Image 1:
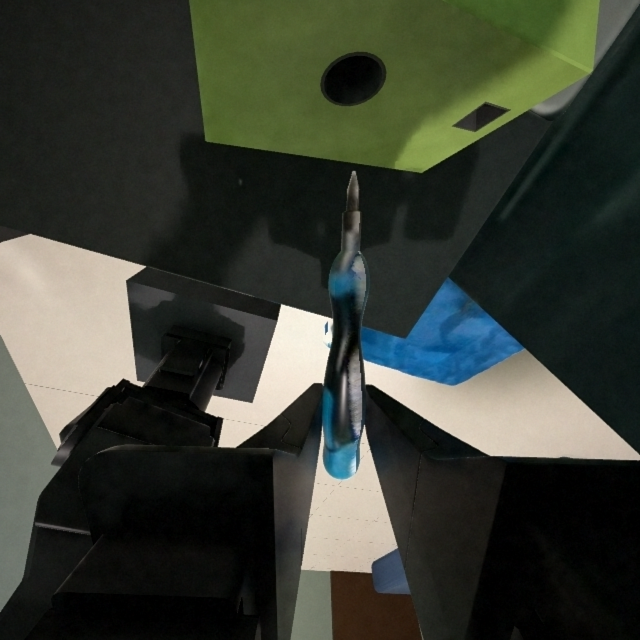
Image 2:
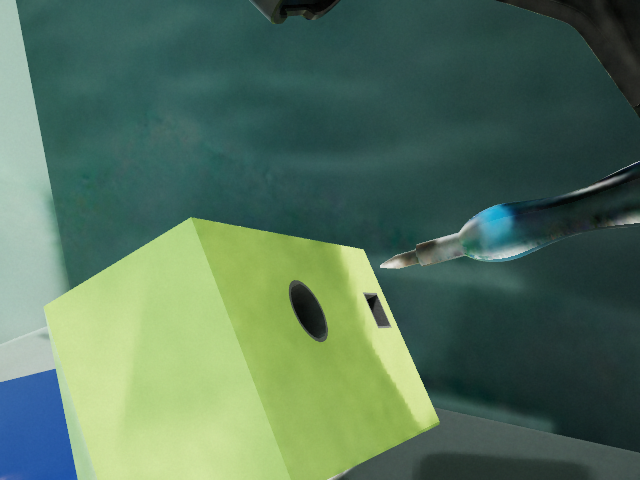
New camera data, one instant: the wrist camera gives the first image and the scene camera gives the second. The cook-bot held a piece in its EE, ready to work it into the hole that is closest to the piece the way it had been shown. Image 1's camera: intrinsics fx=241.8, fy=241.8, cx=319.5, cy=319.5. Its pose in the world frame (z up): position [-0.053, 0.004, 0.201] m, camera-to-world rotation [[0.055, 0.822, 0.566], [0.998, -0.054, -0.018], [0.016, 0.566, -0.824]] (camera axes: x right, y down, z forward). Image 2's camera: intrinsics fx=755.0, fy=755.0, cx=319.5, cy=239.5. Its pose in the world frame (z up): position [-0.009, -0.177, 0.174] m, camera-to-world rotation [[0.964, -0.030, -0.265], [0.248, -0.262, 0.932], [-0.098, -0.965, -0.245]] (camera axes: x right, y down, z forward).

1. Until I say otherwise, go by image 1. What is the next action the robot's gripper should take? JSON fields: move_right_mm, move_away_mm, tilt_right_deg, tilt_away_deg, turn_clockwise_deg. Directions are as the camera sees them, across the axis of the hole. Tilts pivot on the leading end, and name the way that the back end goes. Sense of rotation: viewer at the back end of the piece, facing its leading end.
{"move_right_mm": 0.5, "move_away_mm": 2.0, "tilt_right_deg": 5, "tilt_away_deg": -10, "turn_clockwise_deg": 0}
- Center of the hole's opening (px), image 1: x=352, y=82
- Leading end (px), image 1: x=354, y=171
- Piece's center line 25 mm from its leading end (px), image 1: x=349, y=256
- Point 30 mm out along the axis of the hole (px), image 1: x=356, y=190
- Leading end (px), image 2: x=380, y=266
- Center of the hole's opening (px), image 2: x=308, y=310
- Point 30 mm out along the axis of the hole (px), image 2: x=399, y=263
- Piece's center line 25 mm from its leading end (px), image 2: x=469, y=242
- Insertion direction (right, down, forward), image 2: [-0.82, 0.45, 0.35]
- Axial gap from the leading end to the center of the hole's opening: 25.2 mm
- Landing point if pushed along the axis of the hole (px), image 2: x=304, y=305
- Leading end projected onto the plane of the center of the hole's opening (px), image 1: x=351, y=77

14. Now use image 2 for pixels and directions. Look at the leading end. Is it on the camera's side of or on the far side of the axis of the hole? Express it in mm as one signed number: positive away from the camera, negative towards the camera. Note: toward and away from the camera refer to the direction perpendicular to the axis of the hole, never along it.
-1.1
